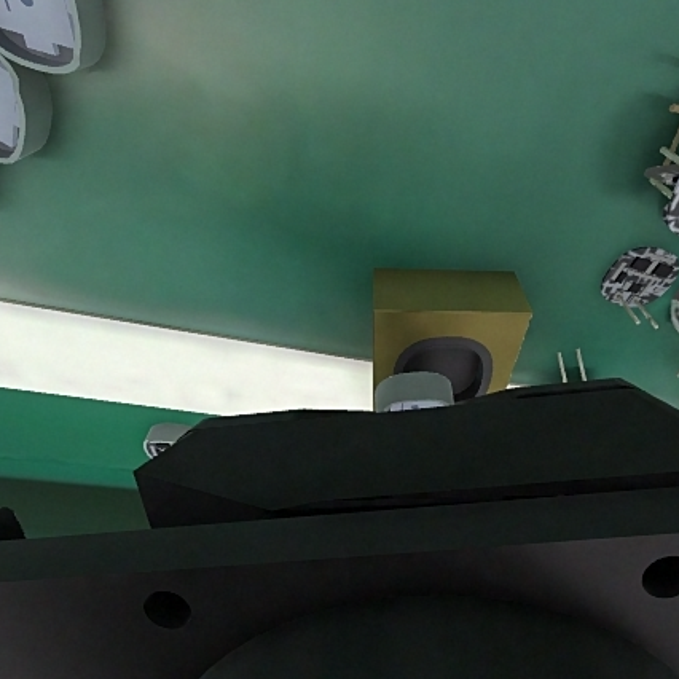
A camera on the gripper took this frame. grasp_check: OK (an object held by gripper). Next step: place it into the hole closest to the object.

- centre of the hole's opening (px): (442, 380)
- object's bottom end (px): (412, 392)
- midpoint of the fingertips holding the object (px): (416, 426)
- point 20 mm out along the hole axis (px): (448, 423)
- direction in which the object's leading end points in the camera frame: [-0.06, -0.89, 0.45]
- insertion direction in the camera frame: [-0.03, -0.72, 0.69]
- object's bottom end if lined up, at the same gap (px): (445, 400)
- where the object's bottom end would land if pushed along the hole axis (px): (411, 372)
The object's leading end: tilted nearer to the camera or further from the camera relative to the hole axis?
nearer
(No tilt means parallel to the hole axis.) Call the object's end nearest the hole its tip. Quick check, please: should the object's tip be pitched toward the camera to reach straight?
No
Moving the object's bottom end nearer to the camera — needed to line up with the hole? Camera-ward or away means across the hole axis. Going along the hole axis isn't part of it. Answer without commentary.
no
